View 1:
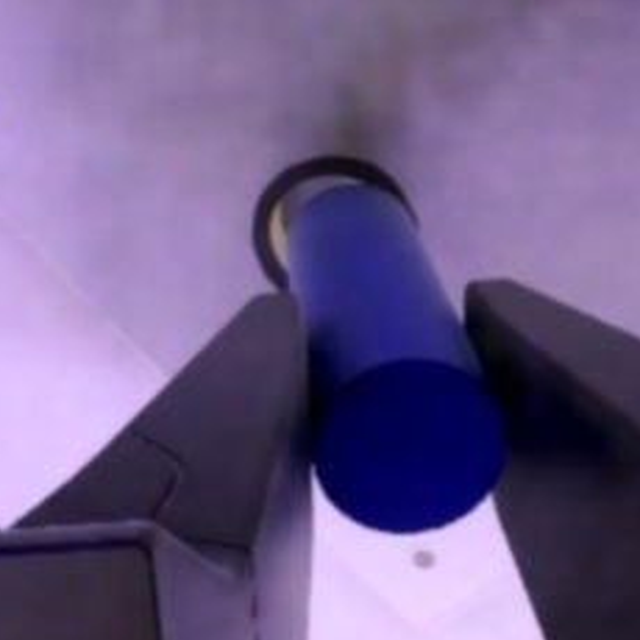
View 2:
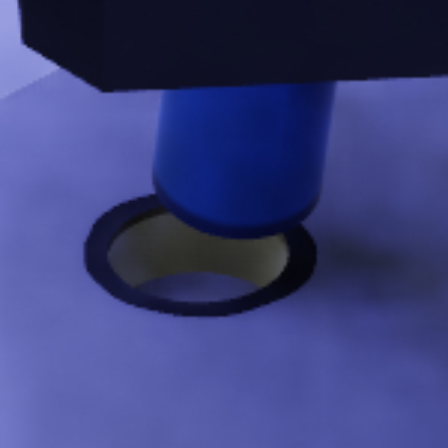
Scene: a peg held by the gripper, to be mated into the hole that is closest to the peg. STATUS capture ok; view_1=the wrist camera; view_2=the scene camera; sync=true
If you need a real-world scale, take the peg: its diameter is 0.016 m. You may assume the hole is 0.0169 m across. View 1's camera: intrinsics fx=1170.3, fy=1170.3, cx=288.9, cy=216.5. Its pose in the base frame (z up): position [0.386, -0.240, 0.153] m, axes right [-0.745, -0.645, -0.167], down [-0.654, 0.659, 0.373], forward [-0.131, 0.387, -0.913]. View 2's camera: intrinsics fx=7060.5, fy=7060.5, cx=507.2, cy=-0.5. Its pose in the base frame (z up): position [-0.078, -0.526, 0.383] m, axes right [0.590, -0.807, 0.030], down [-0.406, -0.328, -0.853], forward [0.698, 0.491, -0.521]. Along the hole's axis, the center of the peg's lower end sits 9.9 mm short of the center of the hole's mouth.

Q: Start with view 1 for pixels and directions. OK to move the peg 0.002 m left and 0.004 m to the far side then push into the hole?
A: No. Tilt the peg's rear end 11° left and 7° to the far side, pivoting on its leading end. Then make that move, and slide it straight in.
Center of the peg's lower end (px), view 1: (351, 245)
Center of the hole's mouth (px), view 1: (334, 237)
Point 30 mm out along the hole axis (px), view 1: (297, 346)
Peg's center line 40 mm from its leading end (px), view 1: (394, 396)
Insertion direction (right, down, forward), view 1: [0.17, -0.37, 0.91]
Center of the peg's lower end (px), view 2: (236, 182)
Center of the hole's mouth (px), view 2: (198, 251)
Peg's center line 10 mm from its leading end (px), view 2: (246, 105)
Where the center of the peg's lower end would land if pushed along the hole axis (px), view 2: (235, 270)
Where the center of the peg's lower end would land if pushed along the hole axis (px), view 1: (360, 215)

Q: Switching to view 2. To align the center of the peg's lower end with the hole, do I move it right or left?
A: Left

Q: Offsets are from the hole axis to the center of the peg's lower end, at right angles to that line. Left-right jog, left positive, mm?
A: 4 mm
